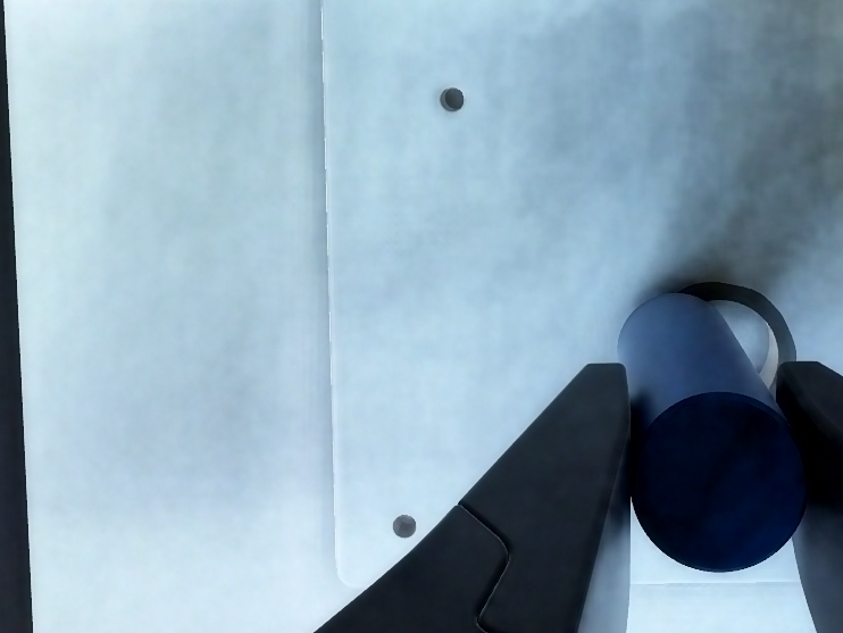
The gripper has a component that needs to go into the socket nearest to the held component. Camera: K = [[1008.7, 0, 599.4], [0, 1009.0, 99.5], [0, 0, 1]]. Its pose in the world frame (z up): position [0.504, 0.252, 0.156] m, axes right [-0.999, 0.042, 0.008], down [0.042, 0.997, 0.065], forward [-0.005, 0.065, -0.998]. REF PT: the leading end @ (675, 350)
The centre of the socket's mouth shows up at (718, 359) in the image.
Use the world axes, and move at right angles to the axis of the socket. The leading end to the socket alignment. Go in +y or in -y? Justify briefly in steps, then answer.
Move right ≈ 5.4 mm, along [-0.96, -0.27, 0.00]
Move away from the camera ≈ 4.5 mm, along [-0.27, 0.96, 0.00]
y: 5.4 × -0.27 + 4.5 × 0.96 = 2.9 mm
Answer: +y
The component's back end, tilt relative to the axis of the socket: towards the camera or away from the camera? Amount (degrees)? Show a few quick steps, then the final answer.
If it were straight, the component would be seen about 18° from end-on
It's seen about 14° from end-on
Its back end leans 18 - 14 = 4° towards the camera, so its leading end points away from the camera
Answer: towards, 4 degrees
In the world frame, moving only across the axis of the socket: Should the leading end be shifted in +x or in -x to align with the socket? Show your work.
Move right ≈ 5.4 mm, along [-0.96, -0.27, 0.00]
Move away from the camera ≈ 4.5 mm, along [-0.27, 0.96, 0.00]
x: 5.4 × -0.96 + 4.5 × -0.27 = -6.4 mm
Answer: -x
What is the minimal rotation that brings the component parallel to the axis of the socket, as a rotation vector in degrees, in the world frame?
[-4, 0, 0]
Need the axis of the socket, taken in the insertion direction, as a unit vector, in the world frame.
[0.00, 0.00, -1.00]
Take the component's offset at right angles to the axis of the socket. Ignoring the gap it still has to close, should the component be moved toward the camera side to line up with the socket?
No
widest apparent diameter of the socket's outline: 122 px
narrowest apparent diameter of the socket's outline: 117 px
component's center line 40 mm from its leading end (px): (708, 449)
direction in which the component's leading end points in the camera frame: [-0.01, 0.01, 1.00]
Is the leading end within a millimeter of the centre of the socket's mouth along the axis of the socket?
no
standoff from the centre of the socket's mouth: 4.0 mm
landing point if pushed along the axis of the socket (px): (673, 341)
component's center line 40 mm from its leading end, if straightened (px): (709, 479)
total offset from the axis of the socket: 7.0 mm
